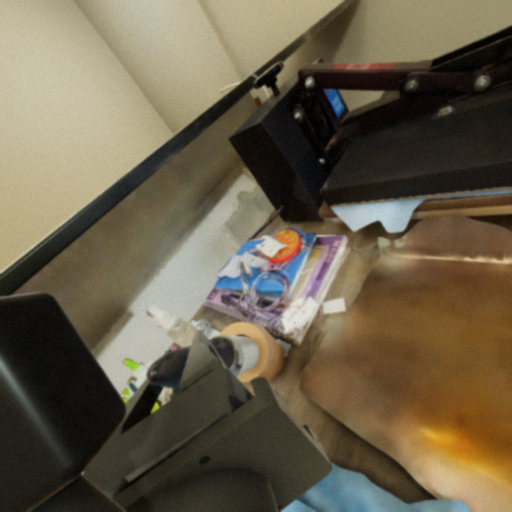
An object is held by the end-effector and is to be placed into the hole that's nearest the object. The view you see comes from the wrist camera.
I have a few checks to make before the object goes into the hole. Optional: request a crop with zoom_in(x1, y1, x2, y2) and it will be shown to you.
zoom_in(190, 290, 290, 390)
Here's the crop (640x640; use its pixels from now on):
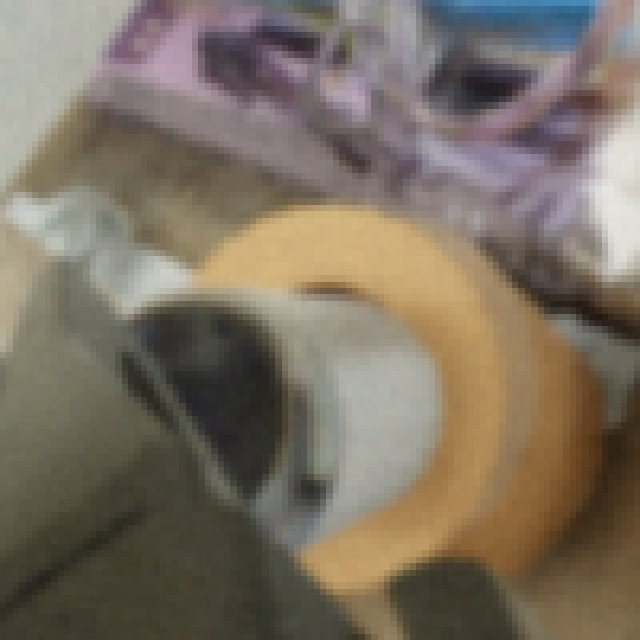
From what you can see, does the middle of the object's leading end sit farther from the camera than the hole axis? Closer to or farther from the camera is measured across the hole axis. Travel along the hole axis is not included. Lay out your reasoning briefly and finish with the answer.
Leading end at (341, 406), hole at (324, 392)
Gap along the axis ≈ 2.6 mm
Pushed straight in, it lands at (344, 404)
Its miss has a component of 16.6 px closer to the camera
Scale that way ≈ 4.8 px/mm
Offset = 16.6 / 4.8 = 3.5 mm
=> No
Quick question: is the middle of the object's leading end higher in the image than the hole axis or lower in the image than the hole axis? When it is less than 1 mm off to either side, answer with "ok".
Lower
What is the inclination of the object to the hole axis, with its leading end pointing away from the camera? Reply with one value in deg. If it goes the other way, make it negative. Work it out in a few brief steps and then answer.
Leading end at (341, 406)
50 mm back along its center line: (283, 418)
If it were straight, that would be at (260, 431)
The difference has a component of 24.9 px closer to the camera
At about 5.66 px/mm, that's 24.9 / 5.66 = 4.4 mm
Its rear end leans asin(4.4 / 50) = 5° that way, so its leading end points farther from the camera
=> 5
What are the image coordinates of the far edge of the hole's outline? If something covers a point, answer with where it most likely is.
(228, 420)
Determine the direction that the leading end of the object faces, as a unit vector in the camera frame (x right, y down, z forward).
[0.15, 0.33, 0.93]
